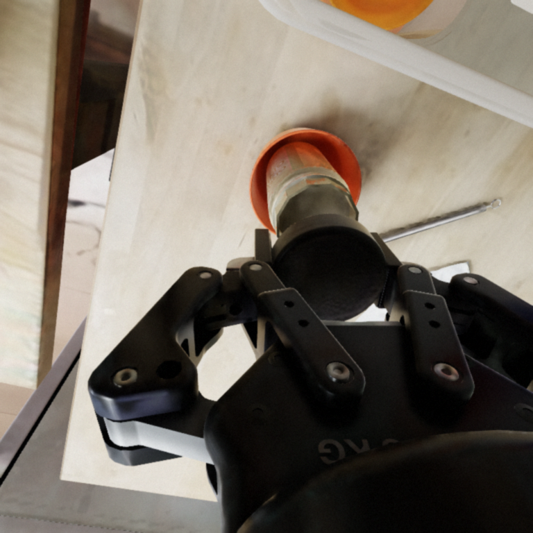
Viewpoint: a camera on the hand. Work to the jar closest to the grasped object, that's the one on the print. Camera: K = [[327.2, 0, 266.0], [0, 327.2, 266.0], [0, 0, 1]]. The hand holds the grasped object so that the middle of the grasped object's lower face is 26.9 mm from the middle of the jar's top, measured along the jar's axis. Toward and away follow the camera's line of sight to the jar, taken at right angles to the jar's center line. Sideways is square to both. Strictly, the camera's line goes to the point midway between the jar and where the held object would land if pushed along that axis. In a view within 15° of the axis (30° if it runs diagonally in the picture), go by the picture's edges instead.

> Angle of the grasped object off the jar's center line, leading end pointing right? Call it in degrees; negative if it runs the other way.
1
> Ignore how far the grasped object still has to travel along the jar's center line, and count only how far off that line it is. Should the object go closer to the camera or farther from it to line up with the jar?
Closer
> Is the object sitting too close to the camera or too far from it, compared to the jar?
Too far
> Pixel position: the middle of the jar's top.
(317, 224)
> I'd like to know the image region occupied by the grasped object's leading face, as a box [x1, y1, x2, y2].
[268, 212, 376, 306]
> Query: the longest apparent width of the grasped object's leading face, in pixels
110 px
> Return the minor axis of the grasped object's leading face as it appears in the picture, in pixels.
92 px
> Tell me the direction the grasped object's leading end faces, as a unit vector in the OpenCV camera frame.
[-0.03, -0.50, 0.86]
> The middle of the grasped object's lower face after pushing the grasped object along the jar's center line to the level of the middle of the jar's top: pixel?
(312, 238)
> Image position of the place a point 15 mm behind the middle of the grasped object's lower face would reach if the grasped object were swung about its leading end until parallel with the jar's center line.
(329, 281)
